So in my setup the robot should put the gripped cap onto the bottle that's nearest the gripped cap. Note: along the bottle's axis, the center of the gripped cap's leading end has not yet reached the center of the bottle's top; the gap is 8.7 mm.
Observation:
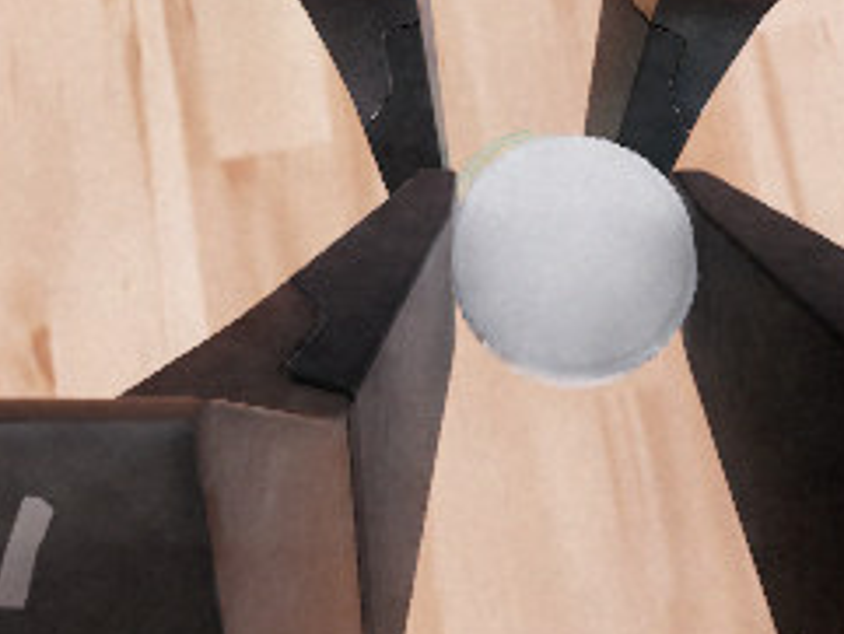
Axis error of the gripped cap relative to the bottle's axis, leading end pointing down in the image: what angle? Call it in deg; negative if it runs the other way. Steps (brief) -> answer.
Leading end at [568, 264]
10 mm back along its center line: [575, 241]
If it were straight, that would be at [583, 269]
The difference has a component of 28.5 px up in the image
At about 10.16 px/mm, that's 28.5 / 10.16 = 2.8 mm
Its back end leans asin(2.8 / 10) = 16° that way, so its leading end points down in the image
Answer: 16
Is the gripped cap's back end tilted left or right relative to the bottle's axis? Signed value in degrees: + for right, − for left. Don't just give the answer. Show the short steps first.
Leading end at [568, 264]
10 mm back along its center line: [575, 241]
If it were straight, that would be at [583, 269]
The difference has a component of 6.9 px left
At about 9.88 px/mm, that's 6.9 / 9.88 = 0.7 mm
Its back end leans asin(0.7 / 10) = 4° that way, so its leading end points right
Answer: -4
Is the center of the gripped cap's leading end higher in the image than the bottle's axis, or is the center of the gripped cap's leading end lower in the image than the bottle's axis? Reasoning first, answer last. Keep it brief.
Leading end at [568, 264], bottle at [547, 226]
Gap along the axis ≈ 8.7 mm
Pushed straight on, it lands at [557, 260]
Its miss has a component of 33.8 px down in the image
Scale that way ≈ 8.43 px/mm
Offset = 33.8 / 8.43 = 4.0 mm
Answer: lower
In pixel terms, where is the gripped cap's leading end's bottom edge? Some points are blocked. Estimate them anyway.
[573, 389]
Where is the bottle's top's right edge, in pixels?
[641, 226]
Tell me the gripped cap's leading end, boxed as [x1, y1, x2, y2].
[450, 152, 688, 389]
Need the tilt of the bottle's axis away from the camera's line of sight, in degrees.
7 degrees
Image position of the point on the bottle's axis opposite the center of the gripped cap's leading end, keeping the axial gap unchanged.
[557, 227]
